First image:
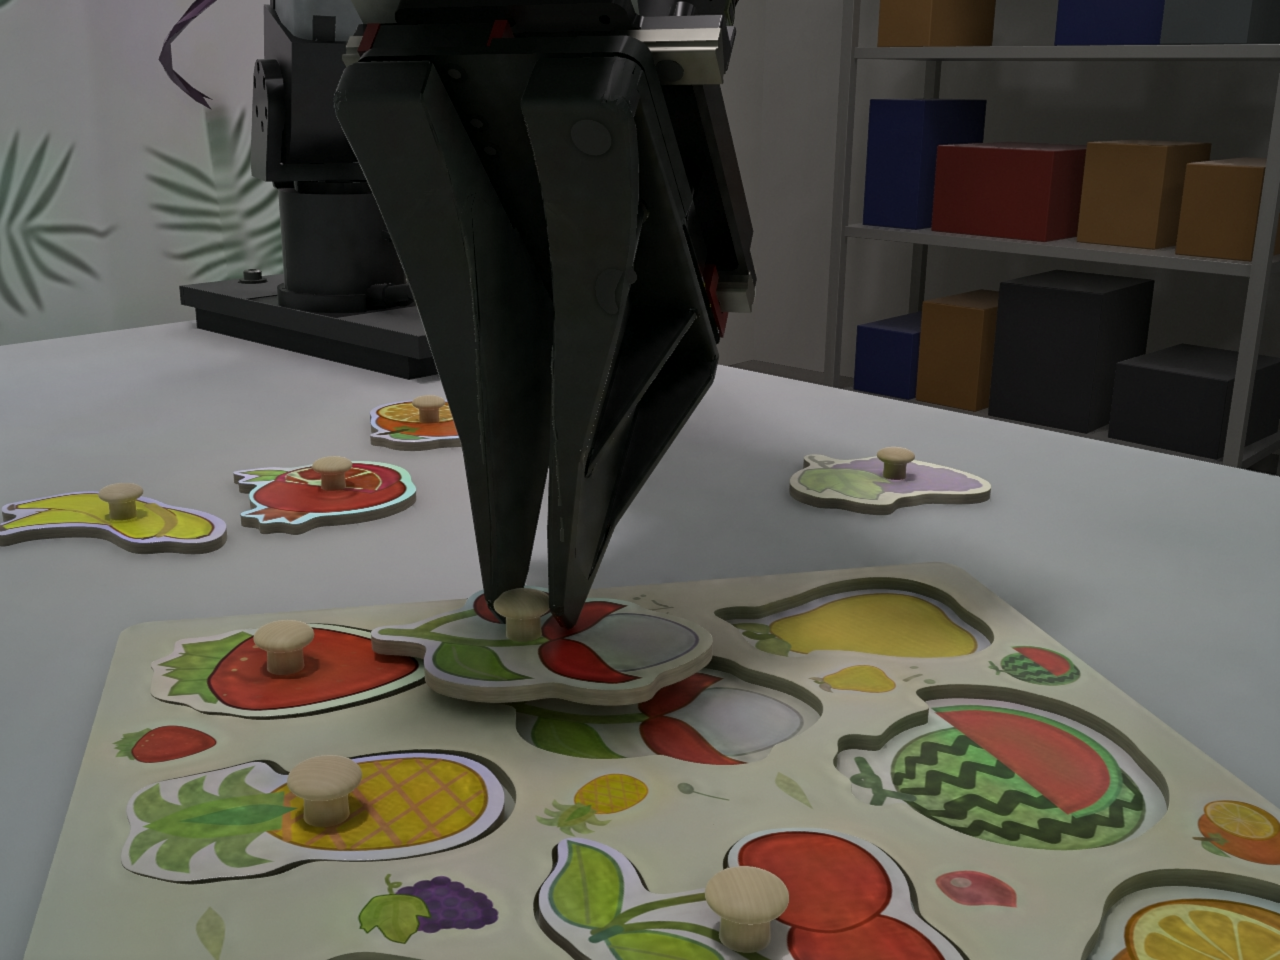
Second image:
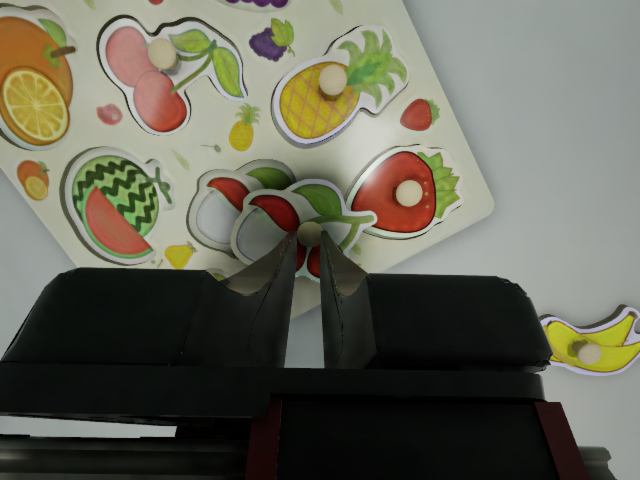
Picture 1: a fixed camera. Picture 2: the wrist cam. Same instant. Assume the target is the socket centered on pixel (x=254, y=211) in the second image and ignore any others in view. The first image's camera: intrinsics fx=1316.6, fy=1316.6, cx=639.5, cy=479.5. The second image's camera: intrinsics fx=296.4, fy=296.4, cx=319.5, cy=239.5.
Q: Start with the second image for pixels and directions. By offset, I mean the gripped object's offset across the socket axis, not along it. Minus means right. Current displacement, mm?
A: -26.4 mm

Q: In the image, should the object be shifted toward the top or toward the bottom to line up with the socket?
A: Toward the top
